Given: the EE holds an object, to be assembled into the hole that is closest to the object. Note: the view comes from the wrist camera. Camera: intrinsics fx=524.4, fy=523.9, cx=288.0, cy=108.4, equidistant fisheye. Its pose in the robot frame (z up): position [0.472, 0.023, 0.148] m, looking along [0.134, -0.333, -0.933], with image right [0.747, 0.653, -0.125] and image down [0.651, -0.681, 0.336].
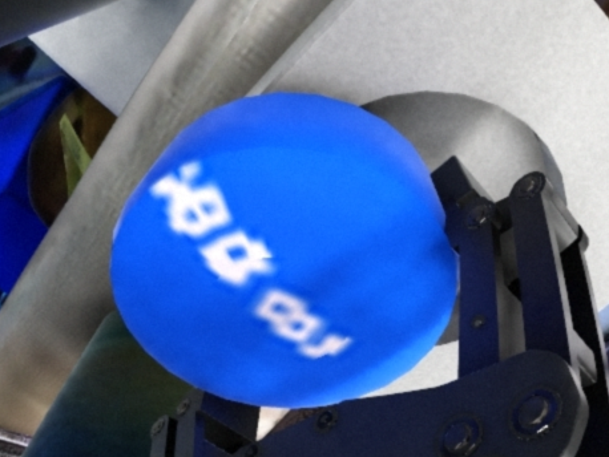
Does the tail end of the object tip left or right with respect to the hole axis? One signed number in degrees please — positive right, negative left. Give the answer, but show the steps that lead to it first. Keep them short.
Leading end at x=290, y=234
30 mm back along its center line: x=281, y=318
If it were straight, that would be at x=271, y=316
The difference has a component of 9.8 px right
At about 5.05 px/mm, that's 9.8 / 5.05 = 1.9 mm
Its tail end leans asin(1.9 / 30) = 4° that way, so its leading end points left
So: 4
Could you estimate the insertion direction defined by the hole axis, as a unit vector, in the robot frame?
[0.00, 0.00, -1.00]
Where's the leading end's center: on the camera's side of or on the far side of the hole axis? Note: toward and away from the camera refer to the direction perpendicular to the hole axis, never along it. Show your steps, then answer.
Leading end at x=290, y=234, hole at x=419, y=240
Gap along the axis ≈ 3.6 mm
Pushed straight in, it lands at x=291, y=226
Its miss has a component of 12.1 px towards the camera
Scale that way ≈ 3.33 px/mm
Offset = 12.1 / 3.33 = 3.6 mm
So: Camera's side
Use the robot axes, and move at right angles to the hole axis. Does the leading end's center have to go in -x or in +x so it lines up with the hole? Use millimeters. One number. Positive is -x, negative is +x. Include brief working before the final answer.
Move right ≈ 32.2 mm, along [0.72, 0.69, 0.00]
Move away from the camera ≈ 3.6 mm, along [0.69, -0.72, 0.00]
x: 32.2 × 0.72 + 3.6 × 0.69 = 25.7 mm
So: -25.7
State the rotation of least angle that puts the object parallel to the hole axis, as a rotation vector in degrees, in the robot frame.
[2, -3, 0]
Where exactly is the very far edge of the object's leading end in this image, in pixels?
x=295, y=339
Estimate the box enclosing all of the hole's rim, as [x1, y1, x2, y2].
[266, 92, 566, 348]
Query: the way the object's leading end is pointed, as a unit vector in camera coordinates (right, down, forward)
[0.06, -0.35, 0.93]
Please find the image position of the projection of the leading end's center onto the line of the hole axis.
x=421, y=248
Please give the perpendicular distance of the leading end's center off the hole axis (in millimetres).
32.4 mm
